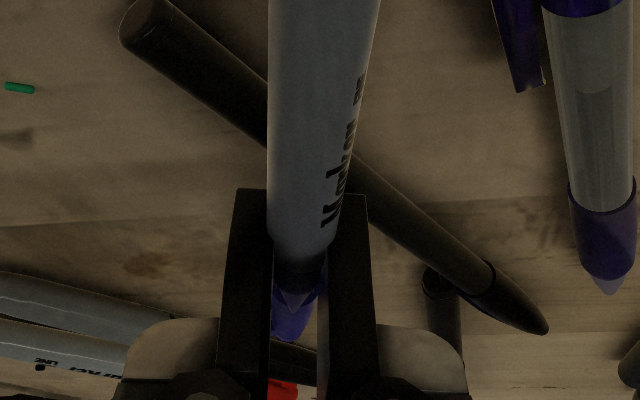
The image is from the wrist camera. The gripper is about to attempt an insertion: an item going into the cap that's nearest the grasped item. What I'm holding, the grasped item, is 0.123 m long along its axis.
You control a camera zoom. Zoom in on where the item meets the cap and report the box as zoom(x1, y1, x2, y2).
zoom(140, 170, 370, 400)
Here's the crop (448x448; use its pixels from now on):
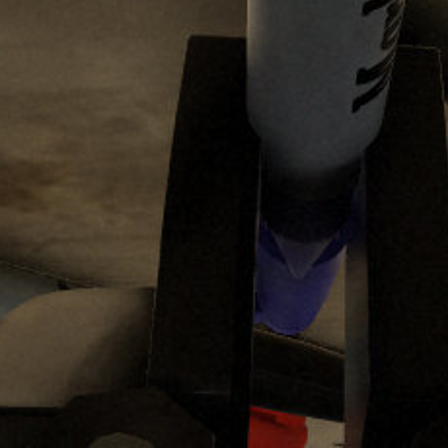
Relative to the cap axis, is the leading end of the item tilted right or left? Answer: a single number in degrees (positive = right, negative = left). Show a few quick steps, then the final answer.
Leading end at (298,275)
50 mm back along its center line: (322,32)
If it were straight, that would be at (328,109)
The difference has a component of 6.0 px left
At about 13.83 px/mm, that's 6.0 / 13.83 = 0.4 mm
Its back end leans asin(0.4 / 50) = 0° that way
=> 0
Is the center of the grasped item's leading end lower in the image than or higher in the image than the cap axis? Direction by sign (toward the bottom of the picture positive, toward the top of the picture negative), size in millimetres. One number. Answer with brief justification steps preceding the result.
Leading end at (298,275), cap at (303,218)
Gap along the axis ≈ 11.6 mm
Pushed straight in, it lands at (293,299)
Its miss has a component of 80.7 px toward the bottom of the picture
Scale that way ≈ 8.37 px/mm
Offset = 80.7 / 8.37 = 9.6 mm
=> 9.6
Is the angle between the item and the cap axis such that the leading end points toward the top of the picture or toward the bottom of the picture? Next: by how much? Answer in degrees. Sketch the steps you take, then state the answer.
Leading end at (298,275)
50 mm back along its center line: (322,32)
If it were straight, that would be at (328,109)
The difference has a component of 79.5 px toward the top of the picture
At about 12.78 px/mm, that's 79.5 / 12.78 = 6.2 mm
Its back end leans asin(6.2 / 50) = 7° that way, so its leading end points toward the bottom of the picture
=> 7 deg down
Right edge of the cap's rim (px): (342,219)
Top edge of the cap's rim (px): (303,180)
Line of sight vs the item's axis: 21 deg
